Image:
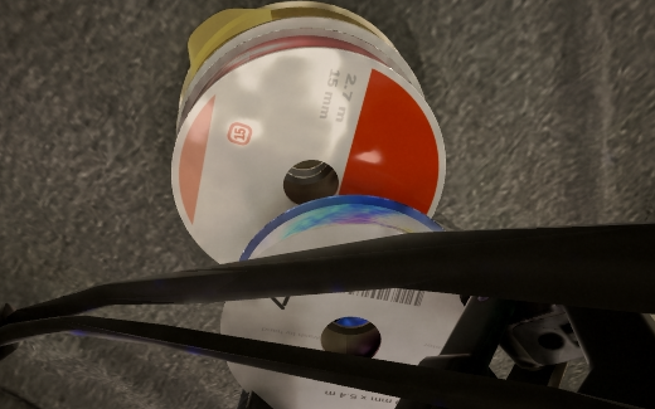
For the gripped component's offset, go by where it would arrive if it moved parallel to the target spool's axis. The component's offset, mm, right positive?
5 mm
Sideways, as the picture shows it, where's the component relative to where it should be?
Too far right
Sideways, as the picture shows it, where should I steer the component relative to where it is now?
Further left
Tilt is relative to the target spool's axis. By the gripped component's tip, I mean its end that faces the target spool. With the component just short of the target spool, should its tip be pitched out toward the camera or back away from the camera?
Out toward the camera
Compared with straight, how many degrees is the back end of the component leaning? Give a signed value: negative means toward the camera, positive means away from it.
-7°
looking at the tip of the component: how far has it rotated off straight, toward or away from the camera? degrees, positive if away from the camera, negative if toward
+7°
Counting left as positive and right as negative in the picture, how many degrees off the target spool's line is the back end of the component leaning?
6°
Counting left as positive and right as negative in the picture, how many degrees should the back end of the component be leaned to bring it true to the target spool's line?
-6°
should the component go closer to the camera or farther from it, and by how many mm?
closer to the camera, 29 mm
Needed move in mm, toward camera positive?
29 mm
